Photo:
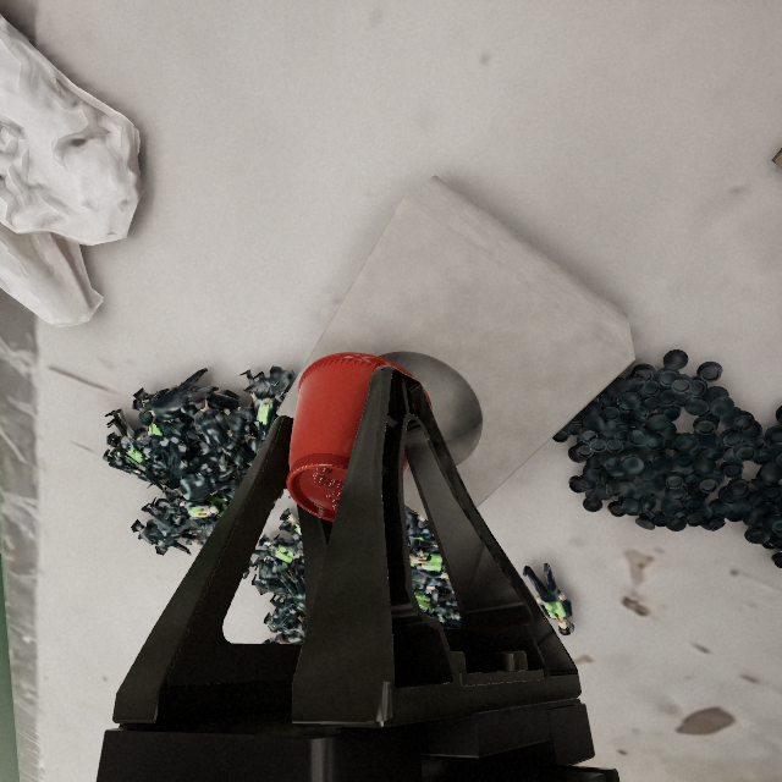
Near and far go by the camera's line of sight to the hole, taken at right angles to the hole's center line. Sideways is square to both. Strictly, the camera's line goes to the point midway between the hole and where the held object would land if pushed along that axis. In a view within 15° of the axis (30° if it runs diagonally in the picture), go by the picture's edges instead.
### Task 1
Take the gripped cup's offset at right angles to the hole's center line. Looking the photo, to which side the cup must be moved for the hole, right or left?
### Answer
Right
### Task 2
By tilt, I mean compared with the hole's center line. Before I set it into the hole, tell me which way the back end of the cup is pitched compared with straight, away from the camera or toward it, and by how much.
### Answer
Away from the camera by 11°
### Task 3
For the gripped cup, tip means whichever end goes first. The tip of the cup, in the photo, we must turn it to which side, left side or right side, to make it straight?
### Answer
right
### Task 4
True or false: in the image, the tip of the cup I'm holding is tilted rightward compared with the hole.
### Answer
False
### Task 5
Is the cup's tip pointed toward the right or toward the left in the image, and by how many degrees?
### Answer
Toward the left, 12°
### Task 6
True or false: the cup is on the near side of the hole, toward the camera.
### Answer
True
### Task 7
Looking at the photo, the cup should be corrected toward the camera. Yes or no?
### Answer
No
